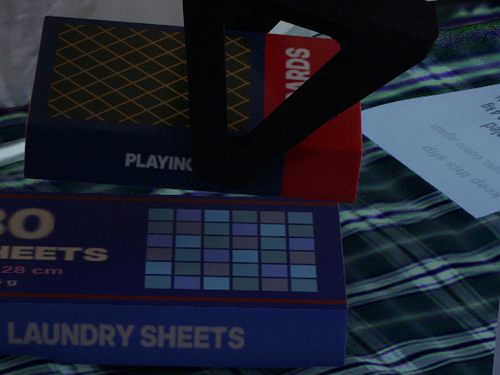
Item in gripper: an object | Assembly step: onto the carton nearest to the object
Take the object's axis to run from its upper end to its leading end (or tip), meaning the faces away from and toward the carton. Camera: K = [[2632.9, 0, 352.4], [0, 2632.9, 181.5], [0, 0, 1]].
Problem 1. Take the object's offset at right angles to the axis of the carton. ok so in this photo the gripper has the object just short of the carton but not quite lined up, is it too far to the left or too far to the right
too far to the right
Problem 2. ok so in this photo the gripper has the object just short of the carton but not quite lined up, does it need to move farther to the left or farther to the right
farther to the left
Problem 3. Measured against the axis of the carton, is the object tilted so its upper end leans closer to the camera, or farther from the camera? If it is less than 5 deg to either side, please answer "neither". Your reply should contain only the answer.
Closer
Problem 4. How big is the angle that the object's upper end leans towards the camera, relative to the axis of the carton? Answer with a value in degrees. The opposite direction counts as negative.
7
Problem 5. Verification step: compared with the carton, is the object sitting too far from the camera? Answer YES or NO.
YES
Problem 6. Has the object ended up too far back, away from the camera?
Yes
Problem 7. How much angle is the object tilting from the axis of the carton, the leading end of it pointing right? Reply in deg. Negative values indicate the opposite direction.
-3
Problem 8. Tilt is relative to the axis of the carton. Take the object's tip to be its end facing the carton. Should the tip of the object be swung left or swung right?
It should be swung right.
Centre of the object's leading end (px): (193, 134)
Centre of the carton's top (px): (137, 246)
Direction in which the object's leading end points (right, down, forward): [-0.10, 0.83, 0.54]
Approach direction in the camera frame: [-0.05, 0.89, 0.45]
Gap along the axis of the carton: 28.9 mm
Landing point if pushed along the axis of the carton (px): (190, 226)
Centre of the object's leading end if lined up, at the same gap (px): (139, 153)
